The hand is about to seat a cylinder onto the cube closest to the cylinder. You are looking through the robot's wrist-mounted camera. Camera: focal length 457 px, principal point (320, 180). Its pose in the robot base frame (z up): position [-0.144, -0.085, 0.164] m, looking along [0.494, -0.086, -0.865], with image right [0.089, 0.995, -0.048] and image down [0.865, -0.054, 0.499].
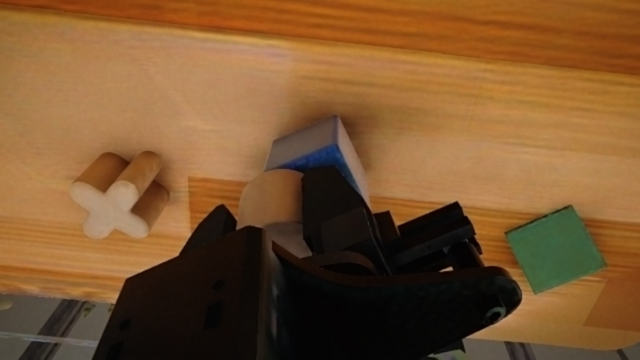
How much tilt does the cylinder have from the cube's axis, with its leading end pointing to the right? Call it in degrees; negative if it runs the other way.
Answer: -7.3

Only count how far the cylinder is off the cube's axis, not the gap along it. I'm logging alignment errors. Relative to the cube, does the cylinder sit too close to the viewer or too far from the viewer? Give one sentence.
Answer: It sits too far from the viewer.

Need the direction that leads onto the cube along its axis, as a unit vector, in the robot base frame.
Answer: [0.00, 0.00, -1.00]

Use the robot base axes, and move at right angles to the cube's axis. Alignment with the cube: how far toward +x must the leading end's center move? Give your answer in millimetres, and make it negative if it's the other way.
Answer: -1

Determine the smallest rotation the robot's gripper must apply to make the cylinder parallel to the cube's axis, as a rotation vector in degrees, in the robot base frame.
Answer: [7, -1, 0]

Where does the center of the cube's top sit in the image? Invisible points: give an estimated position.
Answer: (316, 197)

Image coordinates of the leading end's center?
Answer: (282, 204)

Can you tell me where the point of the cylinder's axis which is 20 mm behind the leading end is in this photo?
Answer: (283, 240)

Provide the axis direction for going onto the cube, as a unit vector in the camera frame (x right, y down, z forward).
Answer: [0.05, -0.50, 0.87]

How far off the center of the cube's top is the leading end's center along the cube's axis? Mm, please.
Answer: 2 mm

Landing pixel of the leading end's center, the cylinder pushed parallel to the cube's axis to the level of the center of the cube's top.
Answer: (283, 201)

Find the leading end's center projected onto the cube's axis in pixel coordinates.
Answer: (316, 200)
